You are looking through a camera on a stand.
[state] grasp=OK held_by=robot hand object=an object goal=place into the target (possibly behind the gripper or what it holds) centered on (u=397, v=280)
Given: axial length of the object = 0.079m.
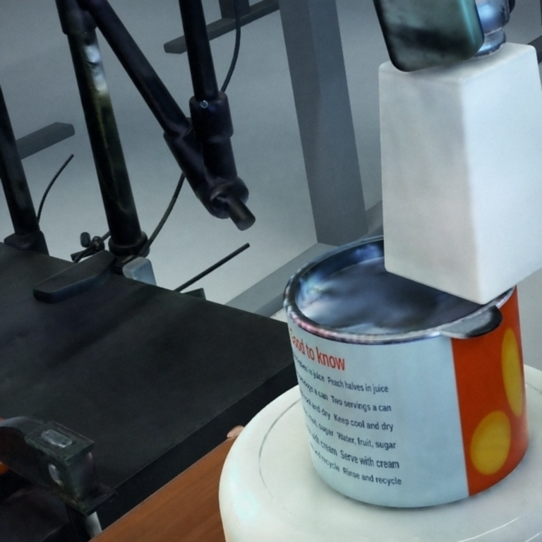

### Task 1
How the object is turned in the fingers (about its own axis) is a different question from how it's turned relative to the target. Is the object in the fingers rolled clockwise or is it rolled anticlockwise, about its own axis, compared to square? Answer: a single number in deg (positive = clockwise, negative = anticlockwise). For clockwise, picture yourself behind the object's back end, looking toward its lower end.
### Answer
+24
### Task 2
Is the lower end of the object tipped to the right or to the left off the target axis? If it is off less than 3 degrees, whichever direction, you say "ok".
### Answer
ok
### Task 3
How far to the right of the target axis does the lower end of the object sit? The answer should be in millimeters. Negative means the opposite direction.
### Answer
+21
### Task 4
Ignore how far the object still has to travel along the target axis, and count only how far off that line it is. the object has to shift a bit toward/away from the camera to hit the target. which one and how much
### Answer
away, 7 mm
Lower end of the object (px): (475, 263)
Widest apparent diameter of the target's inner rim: 209 px
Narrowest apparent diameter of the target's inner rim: 94 px
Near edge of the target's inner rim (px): (400, 331)
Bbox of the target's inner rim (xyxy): [295, 235, 503, 332]
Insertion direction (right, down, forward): [0.16, 0.89, 0.43]
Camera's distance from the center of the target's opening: 33.7 cm
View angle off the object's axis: 63 degrees
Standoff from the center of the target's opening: 6 mm
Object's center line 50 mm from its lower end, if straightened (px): (457, 84)
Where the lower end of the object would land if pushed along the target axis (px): (477, 282)
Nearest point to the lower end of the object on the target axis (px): (395, 261)
